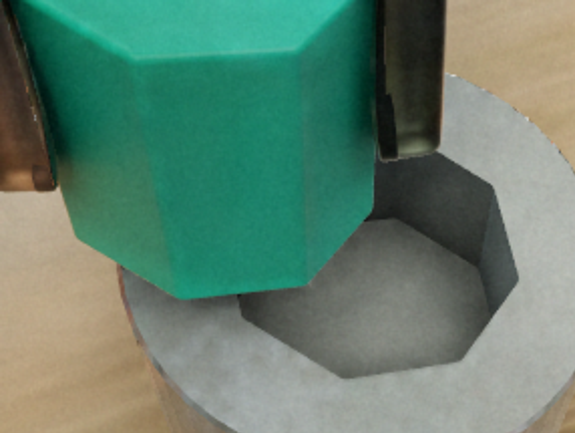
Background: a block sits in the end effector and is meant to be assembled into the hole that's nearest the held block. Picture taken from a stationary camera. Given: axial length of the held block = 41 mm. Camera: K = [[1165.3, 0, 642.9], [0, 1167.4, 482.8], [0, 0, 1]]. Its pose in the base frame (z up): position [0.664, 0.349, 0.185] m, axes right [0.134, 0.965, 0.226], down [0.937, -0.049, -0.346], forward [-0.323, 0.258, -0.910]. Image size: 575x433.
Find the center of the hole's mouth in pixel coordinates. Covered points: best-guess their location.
(373, 248)
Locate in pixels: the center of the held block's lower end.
(220, 178)
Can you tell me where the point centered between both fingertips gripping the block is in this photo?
(216, 125)
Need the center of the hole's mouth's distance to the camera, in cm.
16.7 cm
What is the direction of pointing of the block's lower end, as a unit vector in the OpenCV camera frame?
[-0.23, 0.42, 0.88]
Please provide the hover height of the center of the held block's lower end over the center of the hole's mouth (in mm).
5 mm
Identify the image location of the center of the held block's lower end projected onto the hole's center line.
(374, 228)
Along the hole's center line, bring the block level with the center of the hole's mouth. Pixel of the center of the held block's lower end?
(224, 200)
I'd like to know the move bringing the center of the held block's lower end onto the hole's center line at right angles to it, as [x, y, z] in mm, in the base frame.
[7.3, 19.2, 0.0]
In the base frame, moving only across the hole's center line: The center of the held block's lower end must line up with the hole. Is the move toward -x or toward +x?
+x
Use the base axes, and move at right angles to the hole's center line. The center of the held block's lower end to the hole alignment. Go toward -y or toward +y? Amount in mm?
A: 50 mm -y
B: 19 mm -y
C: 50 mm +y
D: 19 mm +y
D
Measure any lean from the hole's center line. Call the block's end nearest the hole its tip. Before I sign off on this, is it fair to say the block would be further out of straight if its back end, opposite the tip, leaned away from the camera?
Yes
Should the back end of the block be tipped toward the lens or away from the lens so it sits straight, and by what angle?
Toward the lens, 5°
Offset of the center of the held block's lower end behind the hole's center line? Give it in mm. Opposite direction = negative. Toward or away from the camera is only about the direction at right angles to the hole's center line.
8
